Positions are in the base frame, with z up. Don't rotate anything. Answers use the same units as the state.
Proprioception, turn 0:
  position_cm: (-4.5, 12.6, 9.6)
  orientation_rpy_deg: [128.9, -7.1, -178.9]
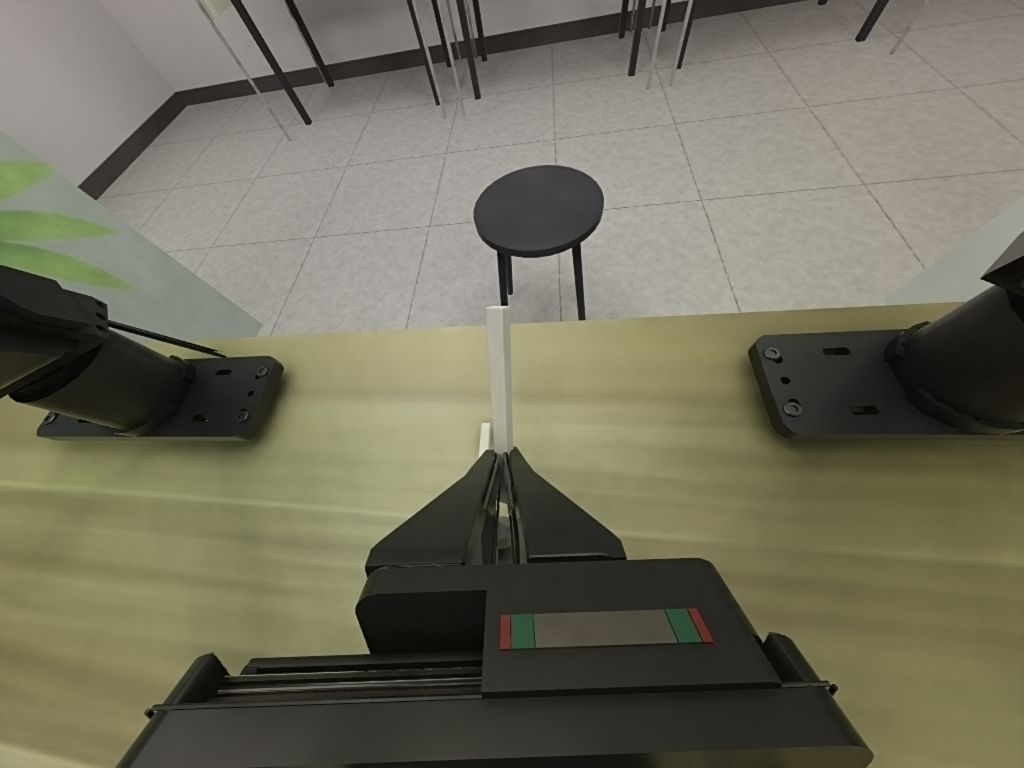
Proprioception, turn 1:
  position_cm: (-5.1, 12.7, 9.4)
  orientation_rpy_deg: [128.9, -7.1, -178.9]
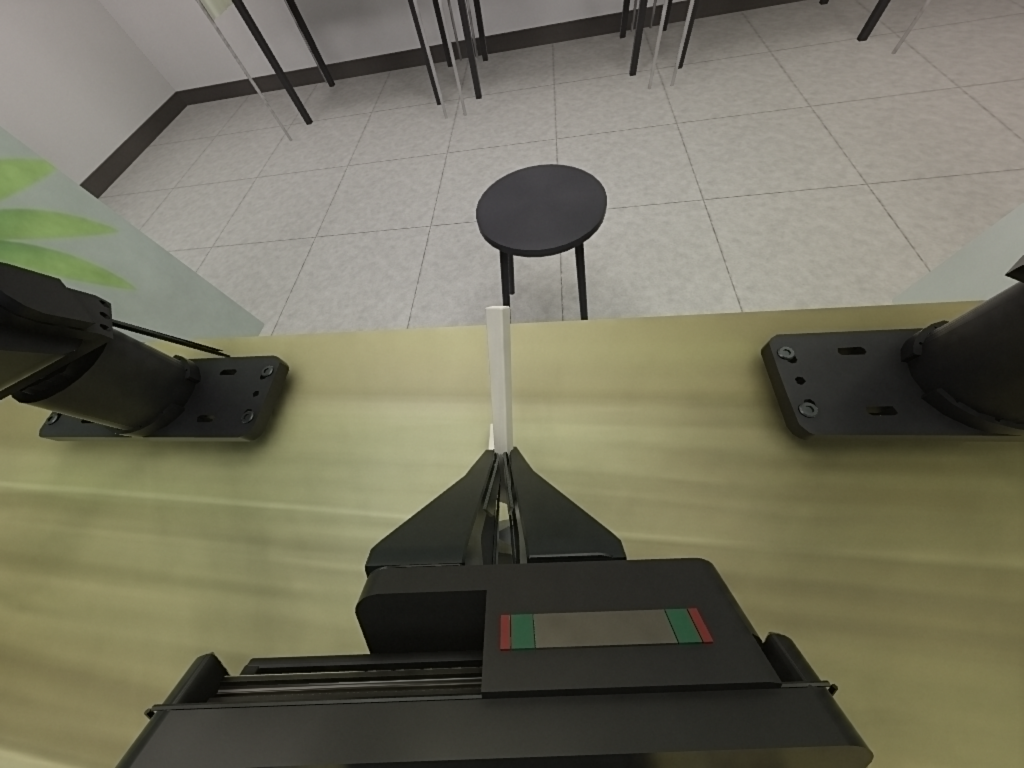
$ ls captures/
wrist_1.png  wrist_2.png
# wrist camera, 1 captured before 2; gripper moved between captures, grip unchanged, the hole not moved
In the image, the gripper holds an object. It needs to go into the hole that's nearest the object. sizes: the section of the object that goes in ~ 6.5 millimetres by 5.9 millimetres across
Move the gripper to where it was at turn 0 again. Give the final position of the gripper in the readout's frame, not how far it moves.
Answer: (-4.5, 12.6, 9.6)
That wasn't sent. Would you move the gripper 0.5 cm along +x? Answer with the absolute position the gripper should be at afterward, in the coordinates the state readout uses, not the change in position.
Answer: (-4.6, 12.7, 9.4)
